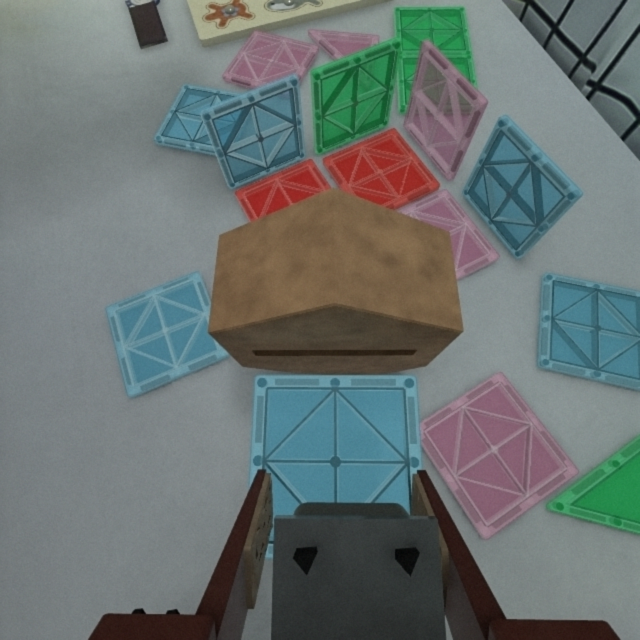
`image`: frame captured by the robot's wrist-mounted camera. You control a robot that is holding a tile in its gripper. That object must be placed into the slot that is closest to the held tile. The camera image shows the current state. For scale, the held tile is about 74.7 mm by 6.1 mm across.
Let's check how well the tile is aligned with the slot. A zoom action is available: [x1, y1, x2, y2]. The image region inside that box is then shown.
[190, 290, 470, 570]
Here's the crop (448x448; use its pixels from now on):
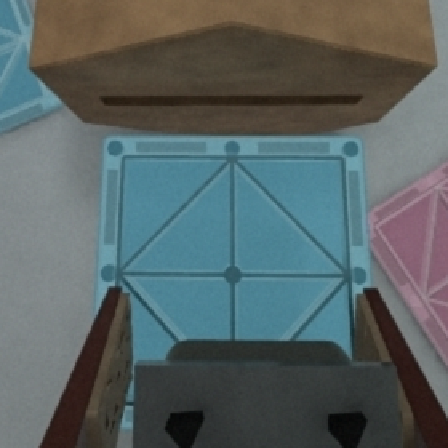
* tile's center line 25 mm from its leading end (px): (232, 226)
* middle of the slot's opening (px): (230, 100)
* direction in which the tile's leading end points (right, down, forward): [0.01, -0.96, 0.27]
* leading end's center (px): (232, 136)
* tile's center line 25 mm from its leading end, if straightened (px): (233, 226)
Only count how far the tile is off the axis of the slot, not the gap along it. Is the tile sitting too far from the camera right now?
No
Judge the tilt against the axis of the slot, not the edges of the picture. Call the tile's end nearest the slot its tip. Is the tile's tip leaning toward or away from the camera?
It's leaning toward the camera.
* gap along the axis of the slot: 12.3 mm
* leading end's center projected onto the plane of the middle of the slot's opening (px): (231, 96)
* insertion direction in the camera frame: [0.00, -0.94, 0.35]
